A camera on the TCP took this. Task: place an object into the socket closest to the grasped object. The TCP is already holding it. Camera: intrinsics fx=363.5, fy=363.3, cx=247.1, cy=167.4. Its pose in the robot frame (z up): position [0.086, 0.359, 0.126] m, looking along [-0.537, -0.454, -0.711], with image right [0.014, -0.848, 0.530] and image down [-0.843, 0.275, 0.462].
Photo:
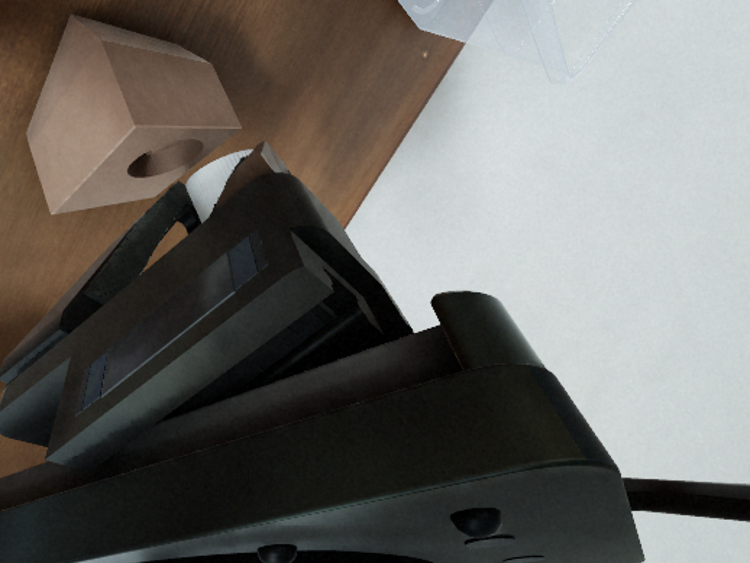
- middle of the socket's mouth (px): [166, 159]
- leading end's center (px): [224, 170]
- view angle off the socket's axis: 70 degrees
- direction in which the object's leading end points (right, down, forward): [-0.42, -0.87, 0.27]
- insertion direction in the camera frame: [-0.41, -0.88, 0.23]
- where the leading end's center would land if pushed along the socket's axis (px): [208, 135]
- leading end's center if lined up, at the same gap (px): [180, 194]

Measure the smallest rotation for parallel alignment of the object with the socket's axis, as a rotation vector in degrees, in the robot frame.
[0, -2, 0]

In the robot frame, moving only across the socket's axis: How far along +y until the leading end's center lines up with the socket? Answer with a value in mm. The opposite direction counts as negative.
14.6

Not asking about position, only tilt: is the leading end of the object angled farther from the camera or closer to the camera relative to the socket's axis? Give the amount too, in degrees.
farther, 2 degrees

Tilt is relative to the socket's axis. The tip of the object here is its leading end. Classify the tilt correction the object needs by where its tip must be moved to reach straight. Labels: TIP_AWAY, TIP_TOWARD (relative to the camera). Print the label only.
TIP_TOWARD

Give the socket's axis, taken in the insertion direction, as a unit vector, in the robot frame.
[0.61, 0.00, -0.79]

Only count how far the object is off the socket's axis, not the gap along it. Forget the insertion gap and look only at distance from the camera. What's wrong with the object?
Too close to the camera.

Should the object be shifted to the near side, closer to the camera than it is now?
No
